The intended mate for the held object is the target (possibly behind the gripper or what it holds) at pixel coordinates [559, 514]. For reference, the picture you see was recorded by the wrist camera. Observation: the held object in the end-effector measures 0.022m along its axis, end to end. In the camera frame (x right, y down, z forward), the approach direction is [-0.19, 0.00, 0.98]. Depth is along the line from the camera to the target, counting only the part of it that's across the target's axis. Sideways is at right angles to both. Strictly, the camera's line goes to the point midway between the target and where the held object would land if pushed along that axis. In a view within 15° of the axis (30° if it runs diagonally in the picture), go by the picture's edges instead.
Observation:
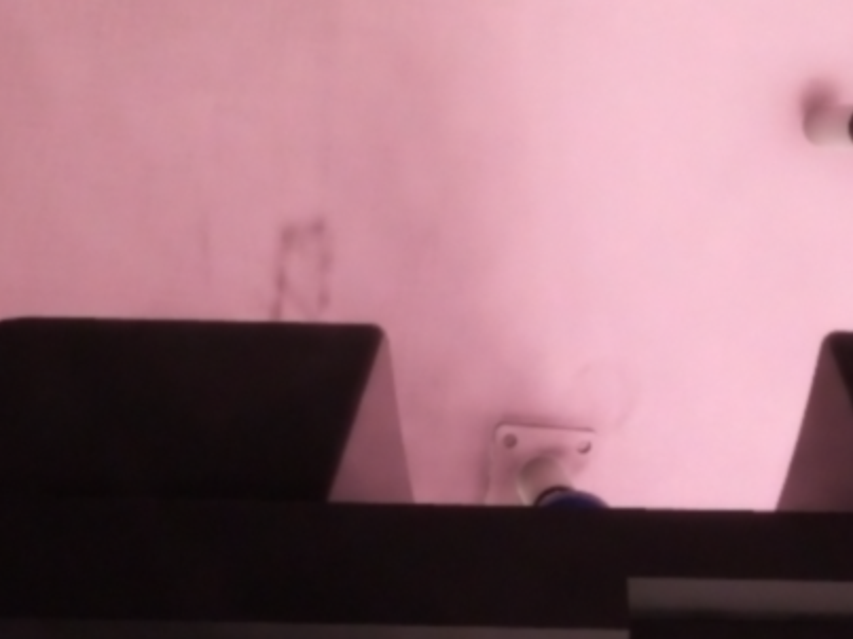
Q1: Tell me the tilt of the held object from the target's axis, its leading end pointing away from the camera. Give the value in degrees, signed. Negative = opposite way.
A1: 8
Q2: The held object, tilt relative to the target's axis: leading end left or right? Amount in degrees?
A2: 8° right
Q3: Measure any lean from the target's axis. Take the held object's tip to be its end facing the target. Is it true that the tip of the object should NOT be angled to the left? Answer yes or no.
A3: no
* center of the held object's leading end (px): (573, 540)
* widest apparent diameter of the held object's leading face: 103 px
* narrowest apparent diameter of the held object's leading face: 100 px
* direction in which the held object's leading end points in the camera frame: [0.00, 0.06, 1.00]
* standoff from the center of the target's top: 9.7 mm
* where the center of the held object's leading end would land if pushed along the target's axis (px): (560, 516)
